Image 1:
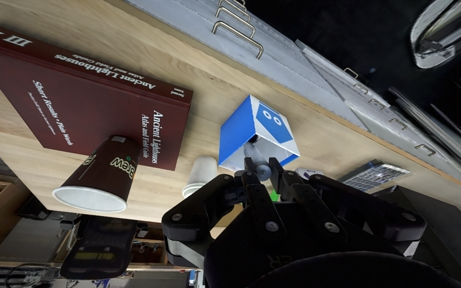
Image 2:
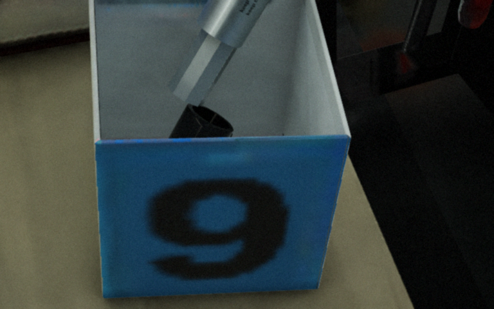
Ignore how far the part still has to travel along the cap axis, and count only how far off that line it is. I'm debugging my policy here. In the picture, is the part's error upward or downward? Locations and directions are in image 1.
Downward
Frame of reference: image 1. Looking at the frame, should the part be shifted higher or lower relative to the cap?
Higher
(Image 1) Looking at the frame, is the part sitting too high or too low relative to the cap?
Too low
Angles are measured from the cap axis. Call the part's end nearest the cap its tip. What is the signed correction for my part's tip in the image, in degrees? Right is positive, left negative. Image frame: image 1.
2.3°
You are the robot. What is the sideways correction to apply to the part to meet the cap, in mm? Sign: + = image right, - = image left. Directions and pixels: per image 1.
+7.0 mm
